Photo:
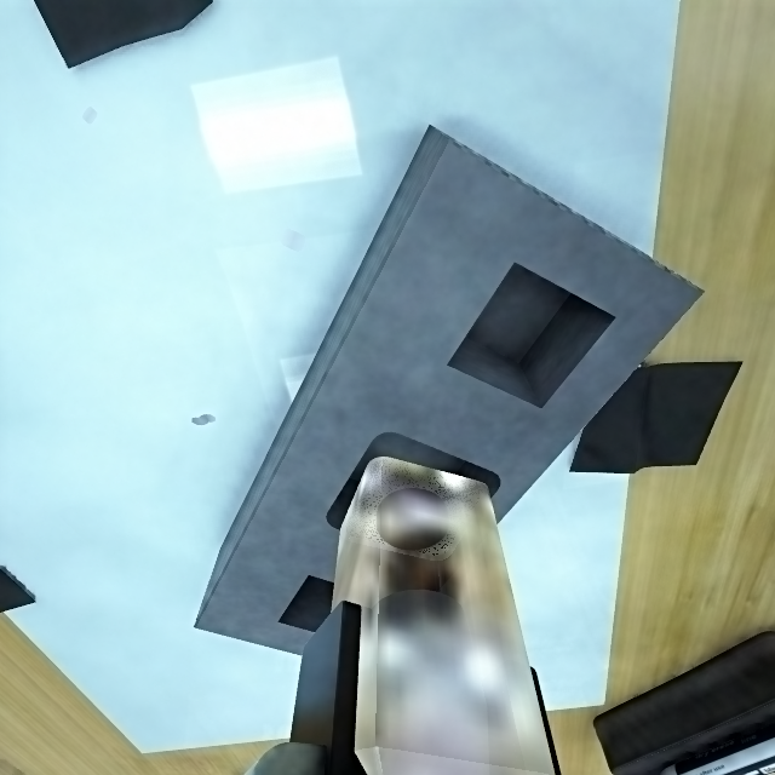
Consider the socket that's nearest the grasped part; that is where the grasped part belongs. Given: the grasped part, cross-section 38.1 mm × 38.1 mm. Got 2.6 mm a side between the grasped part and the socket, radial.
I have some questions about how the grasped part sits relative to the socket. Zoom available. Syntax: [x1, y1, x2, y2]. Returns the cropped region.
[160, 315, 620, 775]
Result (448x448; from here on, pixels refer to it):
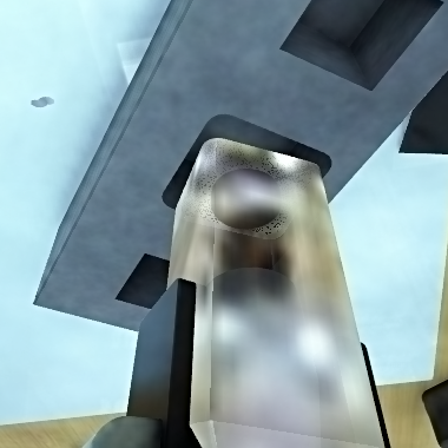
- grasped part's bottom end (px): (245, 190)
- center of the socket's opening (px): (245, 181)
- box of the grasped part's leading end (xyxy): [172, 132, 325, 239]
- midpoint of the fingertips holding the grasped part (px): (255, 327)
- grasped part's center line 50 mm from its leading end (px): (253, 352)
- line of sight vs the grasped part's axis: 46.9°
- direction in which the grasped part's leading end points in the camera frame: [0.01, -0.54, 0.84]
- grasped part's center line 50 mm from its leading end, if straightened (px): (258, 350)
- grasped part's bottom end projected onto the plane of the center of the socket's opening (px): (245, 185)
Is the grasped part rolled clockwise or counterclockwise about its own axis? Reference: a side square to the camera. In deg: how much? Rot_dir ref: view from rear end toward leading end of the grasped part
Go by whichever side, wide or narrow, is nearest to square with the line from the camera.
clockwise, 22.2°
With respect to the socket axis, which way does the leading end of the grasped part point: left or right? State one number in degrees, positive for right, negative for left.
1.4
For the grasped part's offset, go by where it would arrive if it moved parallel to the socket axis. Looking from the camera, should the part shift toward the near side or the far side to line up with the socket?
Near side
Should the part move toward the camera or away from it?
toward
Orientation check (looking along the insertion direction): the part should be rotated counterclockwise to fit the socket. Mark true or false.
False
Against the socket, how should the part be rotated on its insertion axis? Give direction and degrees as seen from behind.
Clockwise 8.5°
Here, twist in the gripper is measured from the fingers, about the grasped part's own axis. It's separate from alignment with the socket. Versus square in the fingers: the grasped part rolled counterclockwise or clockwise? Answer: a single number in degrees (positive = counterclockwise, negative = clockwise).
10.6
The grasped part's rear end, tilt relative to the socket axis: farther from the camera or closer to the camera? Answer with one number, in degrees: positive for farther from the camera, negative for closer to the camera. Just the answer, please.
0.9
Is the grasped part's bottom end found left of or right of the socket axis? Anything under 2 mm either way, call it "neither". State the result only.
neither
